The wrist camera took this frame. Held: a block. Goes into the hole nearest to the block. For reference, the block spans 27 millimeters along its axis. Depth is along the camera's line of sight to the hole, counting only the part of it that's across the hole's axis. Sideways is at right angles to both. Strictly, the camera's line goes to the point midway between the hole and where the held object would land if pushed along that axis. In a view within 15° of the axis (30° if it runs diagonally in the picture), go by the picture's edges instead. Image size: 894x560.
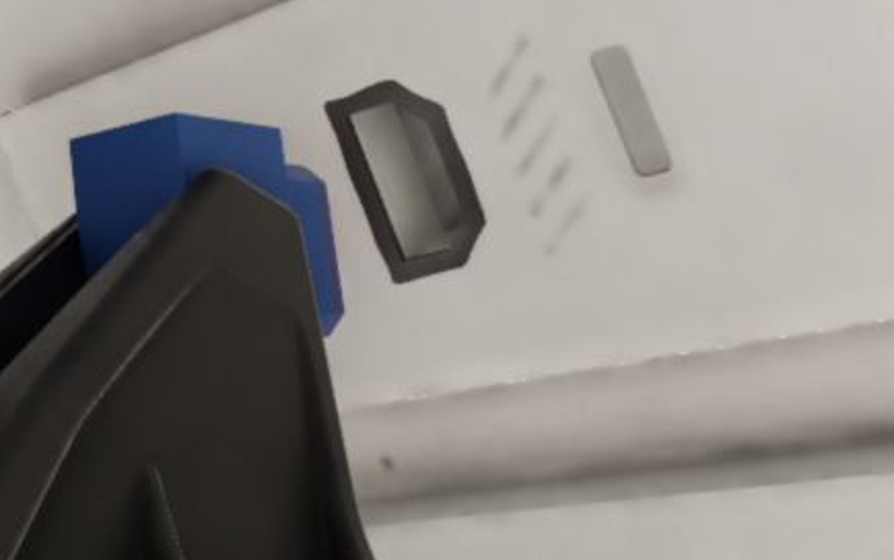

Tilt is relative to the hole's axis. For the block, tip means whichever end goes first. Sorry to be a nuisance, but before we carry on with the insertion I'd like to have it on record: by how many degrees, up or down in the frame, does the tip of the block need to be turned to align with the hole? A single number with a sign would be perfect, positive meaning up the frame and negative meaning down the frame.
+16.4°
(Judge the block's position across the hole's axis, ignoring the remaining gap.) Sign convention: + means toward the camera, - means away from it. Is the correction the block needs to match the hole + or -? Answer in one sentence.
The correction is -.
